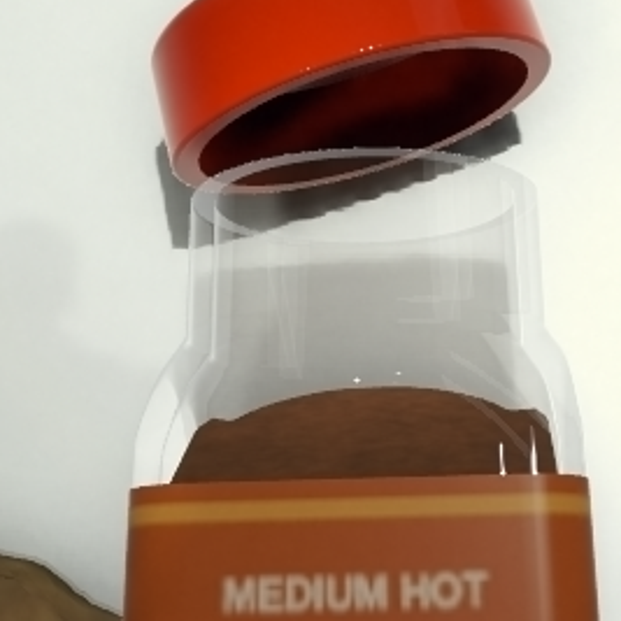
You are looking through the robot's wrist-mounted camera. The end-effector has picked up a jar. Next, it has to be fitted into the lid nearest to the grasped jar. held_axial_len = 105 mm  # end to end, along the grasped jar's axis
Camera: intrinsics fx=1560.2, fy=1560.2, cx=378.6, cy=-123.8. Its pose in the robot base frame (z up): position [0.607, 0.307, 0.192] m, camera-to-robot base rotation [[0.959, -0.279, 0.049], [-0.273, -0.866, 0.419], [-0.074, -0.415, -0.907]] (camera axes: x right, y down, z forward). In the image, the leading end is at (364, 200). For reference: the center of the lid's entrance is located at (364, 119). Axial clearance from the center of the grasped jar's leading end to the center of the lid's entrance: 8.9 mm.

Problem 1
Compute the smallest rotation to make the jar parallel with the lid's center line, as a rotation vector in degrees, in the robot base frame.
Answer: [3, 0, 15]
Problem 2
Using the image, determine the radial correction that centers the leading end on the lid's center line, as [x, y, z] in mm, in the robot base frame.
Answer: [2.4, 0.0, -0.5]
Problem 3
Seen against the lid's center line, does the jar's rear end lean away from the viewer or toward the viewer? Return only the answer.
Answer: toward
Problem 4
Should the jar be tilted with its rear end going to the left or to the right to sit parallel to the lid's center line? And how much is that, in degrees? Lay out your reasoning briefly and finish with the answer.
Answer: Leading end at (364, 200)
30 mm back along its center line: (368, 493)
If it were straight, that would be at (444, 481)
The difference has a component of 75.4 px to the left
At about 9.92 px/mm, that's 75.4 / 9.92 = 7.6 mm
Its rear end leans asin(7.6 / 30) = 15° that way, so its leading end points to the right
Final answer: right, 15°
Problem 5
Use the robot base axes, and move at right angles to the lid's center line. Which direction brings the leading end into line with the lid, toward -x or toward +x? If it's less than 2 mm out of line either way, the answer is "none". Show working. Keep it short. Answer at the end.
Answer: Move to the right ≈ 2.5 mm, along [1.00, 0.00, -0.01]
Move away from the viewer ≈ 0.4 mm, along [-0.01, 0.00, -1.00]
x: 2.5 × 1.0 + 0.4 × -0.01 = 2.5 mm
Final answer: +x
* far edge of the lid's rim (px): (376, 162)
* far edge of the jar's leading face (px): (376, 243)
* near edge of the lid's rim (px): (351, 66)
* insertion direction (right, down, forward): [-0.27, -0.87, 0.42]
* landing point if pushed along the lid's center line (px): (343, 124)
